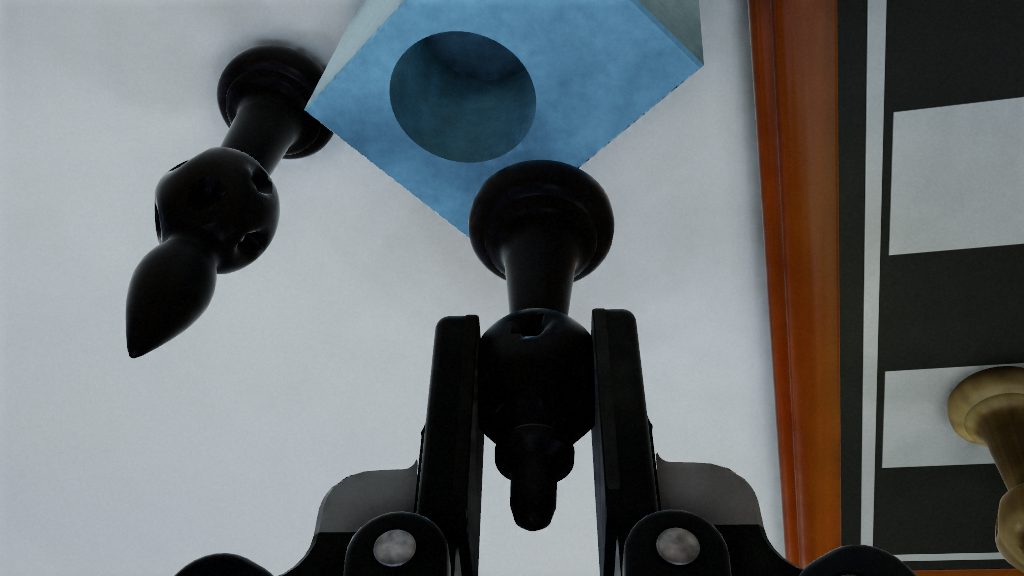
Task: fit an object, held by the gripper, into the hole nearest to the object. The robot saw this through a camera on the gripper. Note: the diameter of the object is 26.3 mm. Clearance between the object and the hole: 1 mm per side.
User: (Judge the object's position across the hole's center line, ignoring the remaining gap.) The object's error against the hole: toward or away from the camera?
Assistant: Away

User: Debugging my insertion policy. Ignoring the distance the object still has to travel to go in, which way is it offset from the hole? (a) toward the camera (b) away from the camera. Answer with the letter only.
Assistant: b

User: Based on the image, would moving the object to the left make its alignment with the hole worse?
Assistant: No

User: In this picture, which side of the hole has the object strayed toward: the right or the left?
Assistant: It has strayed toward the right.

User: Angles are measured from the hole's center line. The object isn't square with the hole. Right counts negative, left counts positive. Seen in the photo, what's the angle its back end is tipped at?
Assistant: -3.9°

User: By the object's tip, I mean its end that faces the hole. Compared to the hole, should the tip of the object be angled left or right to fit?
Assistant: Right.
